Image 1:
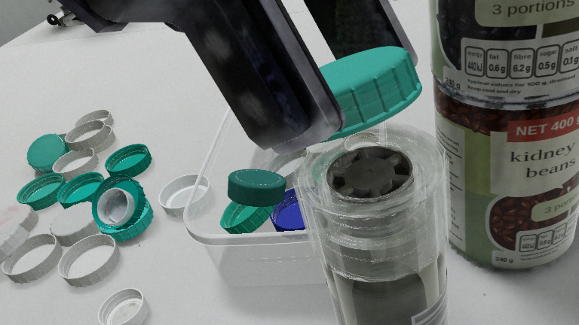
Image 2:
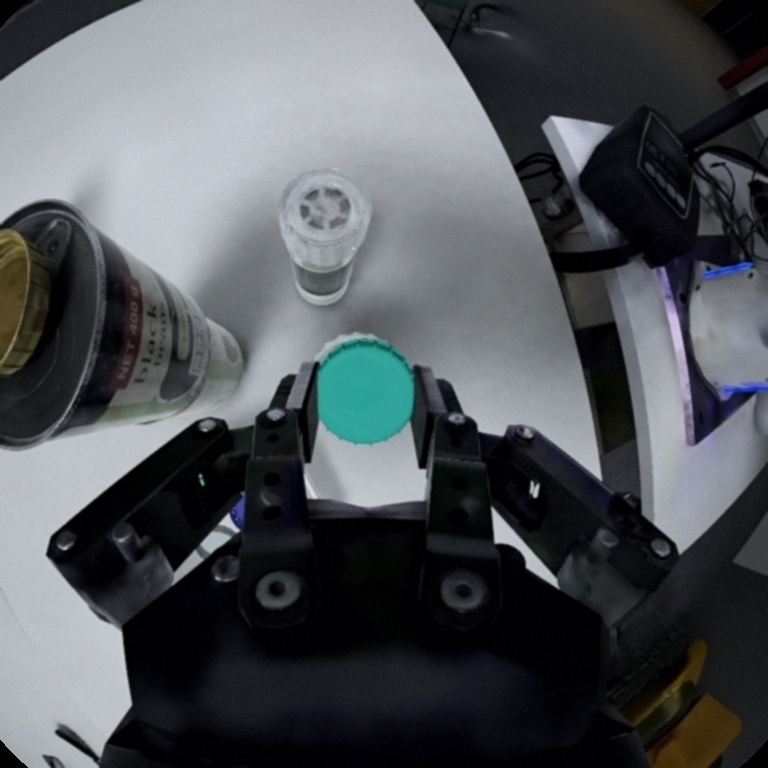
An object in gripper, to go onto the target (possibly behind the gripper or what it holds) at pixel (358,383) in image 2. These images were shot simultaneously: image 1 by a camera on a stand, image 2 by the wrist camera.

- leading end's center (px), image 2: [364, 389]
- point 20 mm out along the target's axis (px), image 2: [363, 383]
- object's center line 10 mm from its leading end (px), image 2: [364, 397]
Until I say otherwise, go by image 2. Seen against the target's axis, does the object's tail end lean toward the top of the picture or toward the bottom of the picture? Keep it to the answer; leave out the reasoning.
down
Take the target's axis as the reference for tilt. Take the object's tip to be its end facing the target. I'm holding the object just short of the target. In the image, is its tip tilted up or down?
Up
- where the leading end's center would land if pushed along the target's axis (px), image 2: [359, 389]
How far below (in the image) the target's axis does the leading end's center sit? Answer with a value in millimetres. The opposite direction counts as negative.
2.4
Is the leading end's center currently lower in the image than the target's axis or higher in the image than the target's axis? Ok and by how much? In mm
2.4 mm lower
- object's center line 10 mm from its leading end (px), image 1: [338, 78]
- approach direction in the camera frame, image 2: [-0.17, 0.01, 0.99]
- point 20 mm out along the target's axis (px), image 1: [358, 107]
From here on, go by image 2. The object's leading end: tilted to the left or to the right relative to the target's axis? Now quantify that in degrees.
6° right
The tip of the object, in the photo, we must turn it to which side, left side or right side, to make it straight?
left
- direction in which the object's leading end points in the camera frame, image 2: [-0.05, -0.27, 0.96]
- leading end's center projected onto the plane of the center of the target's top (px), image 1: [359, 163]
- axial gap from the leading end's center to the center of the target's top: 19.0 mm
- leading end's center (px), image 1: [350, 110]
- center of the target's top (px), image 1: [367, 163]
